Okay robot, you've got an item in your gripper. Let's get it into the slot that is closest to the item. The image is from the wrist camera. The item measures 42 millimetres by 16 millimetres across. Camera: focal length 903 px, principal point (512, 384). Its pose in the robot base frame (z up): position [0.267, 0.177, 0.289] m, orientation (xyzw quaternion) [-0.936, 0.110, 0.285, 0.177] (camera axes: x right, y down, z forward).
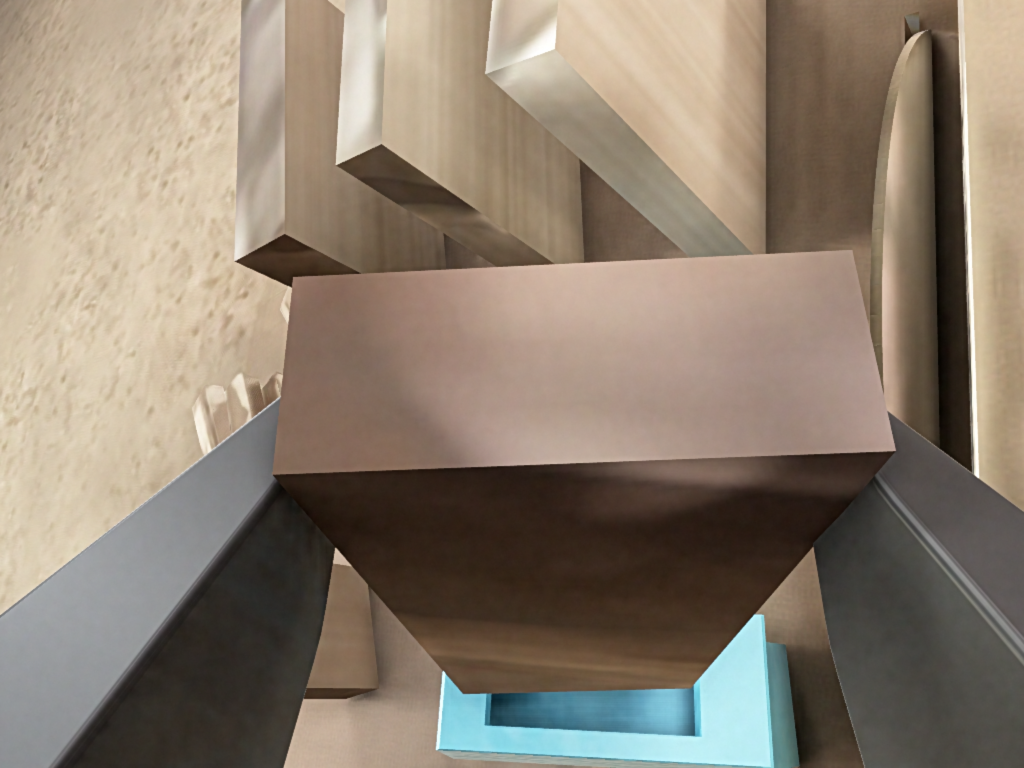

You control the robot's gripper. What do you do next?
Twist the item 4.1° clockwise, as seen from its rear end. Shift the item 3.5 mm right and 5.1 mm down in the image. Then slide it straight in.
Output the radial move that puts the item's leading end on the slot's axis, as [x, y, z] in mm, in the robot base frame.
[2.7, -5.4, -1.3]
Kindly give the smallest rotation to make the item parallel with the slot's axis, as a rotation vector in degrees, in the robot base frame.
[0, 0, 0]
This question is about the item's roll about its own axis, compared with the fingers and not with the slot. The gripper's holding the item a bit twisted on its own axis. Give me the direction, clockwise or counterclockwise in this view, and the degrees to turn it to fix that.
Clockwise, 2.8°
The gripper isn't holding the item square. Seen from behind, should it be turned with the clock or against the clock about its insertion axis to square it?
It should be turned with the clock.
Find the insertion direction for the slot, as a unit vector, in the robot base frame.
[-0.52, -0.05, -0.85]
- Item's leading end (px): (574, 646)
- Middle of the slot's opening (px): (592, 686)
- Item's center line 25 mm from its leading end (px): (574, 620)
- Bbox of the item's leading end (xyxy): [463, 600, 690, 694]
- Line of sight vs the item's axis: 9.7°
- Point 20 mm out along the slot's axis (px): (594, 671)
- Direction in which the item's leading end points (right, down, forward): [0.06, 0.44, 0.90]
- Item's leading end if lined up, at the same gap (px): (593, 674)
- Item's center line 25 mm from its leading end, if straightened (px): (573, 620)
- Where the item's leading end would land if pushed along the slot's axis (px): (574, 660)
